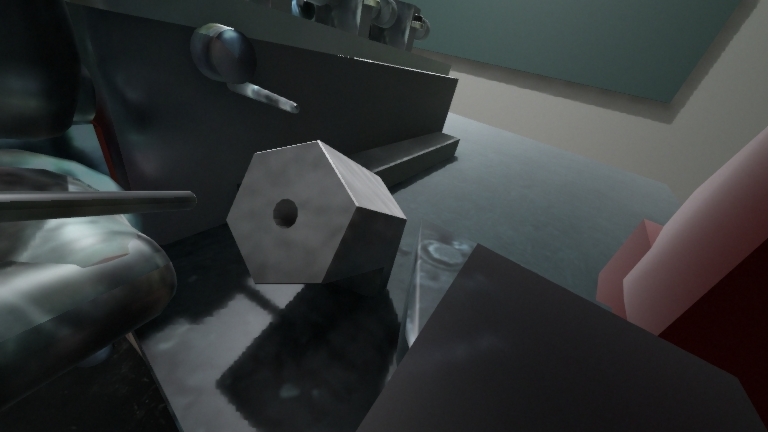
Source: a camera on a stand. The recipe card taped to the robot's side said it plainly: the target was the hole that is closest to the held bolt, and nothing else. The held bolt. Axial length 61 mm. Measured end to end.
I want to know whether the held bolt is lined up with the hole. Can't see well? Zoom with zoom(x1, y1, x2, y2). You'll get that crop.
zoom(0, 10, 370, 380)
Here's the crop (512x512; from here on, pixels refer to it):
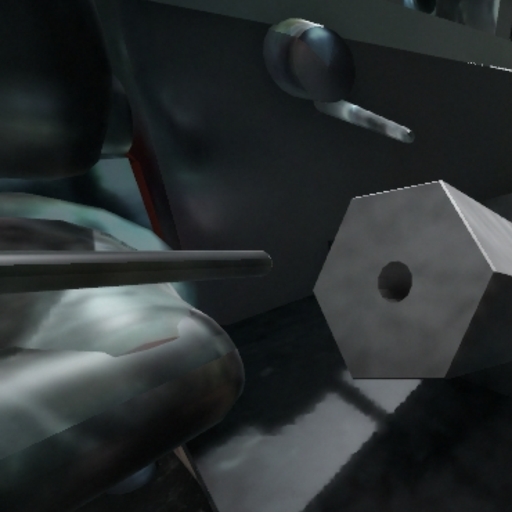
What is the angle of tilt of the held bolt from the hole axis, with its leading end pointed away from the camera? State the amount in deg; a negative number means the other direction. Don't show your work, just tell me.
4
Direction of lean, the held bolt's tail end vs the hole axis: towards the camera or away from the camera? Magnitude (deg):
Towards, 4°
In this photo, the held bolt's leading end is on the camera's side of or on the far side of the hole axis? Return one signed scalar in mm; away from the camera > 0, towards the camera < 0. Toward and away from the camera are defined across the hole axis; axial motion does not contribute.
11.2
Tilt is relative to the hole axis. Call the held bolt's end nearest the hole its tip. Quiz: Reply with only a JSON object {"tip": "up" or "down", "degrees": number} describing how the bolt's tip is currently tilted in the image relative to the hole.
{"tip": "up", "degrees": 9}
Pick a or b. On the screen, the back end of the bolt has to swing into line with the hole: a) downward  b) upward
b
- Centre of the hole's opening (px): (394, 281)
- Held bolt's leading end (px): (264, 263)
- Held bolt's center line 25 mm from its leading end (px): (37, 271)
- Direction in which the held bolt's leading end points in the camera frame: [0.28, -0.09, 0.95]
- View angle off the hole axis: 40°
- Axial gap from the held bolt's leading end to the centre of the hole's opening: 19.0 mm
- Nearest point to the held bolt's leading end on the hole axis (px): (313, 271)
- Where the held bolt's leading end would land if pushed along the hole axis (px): (352, 275)
